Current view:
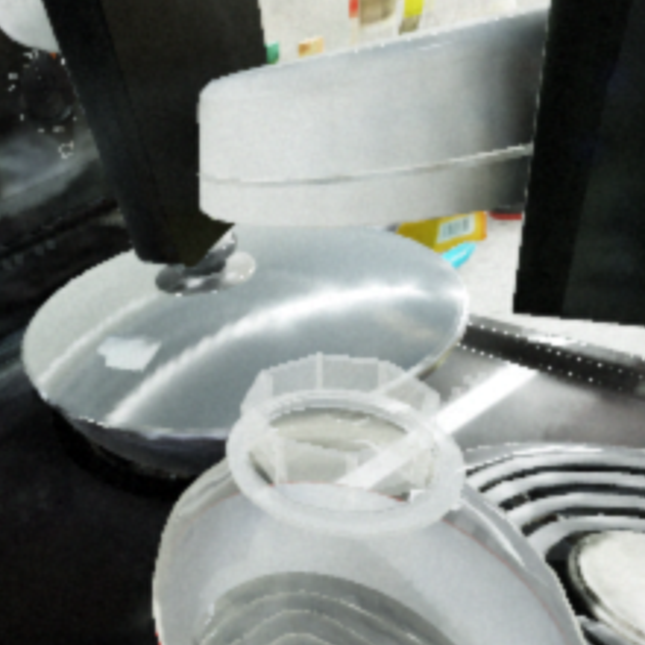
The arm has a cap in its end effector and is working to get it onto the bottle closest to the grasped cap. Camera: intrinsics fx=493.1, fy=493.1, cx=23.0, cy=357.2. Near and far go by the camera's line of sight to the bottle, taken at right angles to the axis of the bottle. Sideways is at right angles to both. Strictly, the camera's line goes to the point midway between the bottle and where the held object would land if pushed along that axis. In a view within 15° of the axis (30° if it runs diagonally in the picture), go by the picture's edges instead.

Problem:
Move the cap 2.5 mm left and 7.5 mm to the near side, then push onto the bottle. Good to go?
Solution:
No. That move goes the wrong way. Tilt the cap's rear end 2.6 deg left and 7.9 deg to the near side, pivoting on its leading end. Shift the cap 2.5 mm left and 7.5 mm to the far side. Then push it straight on.
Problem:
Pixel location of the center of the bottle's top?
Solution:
x=334, y=399
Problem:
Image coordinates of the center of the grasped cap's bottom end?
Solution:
x=364, y=187
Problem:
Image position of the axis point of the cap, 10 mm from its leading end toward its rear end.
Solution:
x=374, y=63
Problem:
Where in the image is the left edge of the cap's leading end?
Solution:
x=203, y=204
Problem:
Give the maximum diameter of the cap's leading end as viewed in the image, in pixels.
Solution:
398
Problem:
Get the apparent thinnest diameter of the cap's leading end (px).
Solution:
66
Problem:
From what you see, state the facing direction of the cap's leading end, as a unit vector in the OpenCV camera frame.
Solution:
[0.21, 0.89, 0.41]
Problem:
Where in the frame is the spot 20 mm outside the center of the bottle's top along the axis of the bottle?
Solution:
x=334, y=266
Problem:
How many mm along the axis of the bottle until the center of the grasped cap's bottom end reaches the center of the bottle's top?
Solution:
31.5 mm
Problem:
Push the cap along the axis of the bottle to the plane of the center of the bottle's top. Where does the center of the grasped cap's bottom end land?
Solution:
x=357, y=439
